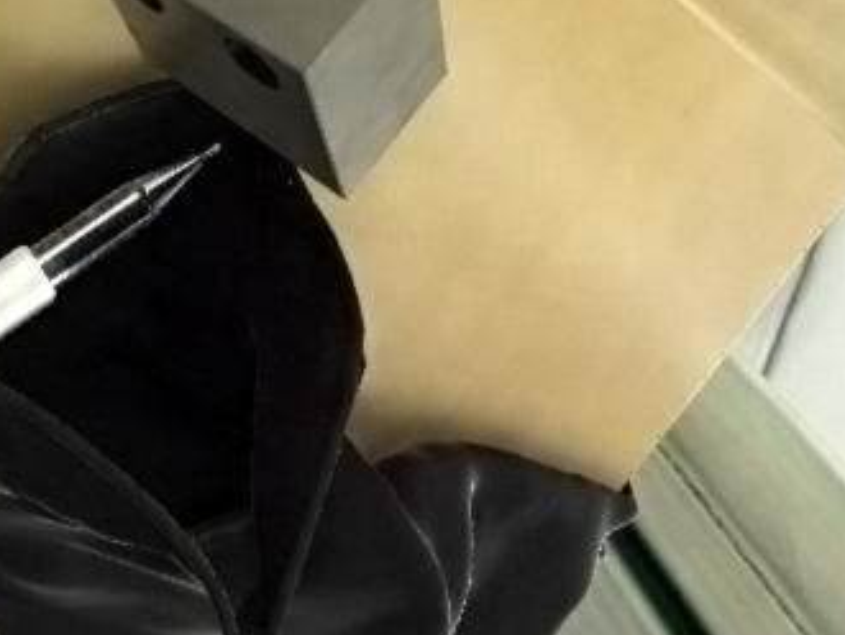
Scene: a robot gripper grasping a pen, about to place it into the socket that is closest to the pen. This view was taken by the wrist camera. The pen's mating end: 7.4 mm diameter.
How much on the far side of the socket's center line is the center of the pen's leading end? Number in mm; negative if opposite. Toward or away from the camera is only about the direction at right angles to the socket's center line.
-5.2
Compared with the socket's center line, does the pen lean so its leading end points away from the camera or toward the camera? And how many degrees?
1° away
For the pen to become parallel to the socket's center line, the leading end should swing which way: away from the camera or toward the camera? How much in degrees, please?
1° toward
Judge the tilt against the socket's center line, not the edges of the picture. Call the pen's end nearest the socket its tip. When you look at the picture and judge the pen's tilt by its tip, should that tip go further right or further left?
The tip should go further left.
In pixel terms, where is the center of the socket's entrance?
x=251, y=63
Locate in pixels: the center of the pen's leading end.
x=219, y=145
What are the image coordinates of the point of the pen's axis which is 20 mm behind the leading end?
x=117, y=217
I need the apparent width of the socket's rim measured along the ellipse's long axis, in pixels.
66
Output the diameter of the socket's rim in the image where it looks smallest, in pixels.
18
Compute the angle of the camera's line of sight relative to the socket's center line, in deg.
74
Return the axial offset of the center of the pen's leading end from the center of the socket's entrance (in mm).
15.6
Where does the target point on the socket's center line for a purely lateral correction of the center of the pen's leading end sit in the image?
x=192, y=130
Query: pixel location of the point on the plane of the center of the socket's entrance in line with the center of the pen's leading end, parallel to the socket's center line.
x=278, y=76
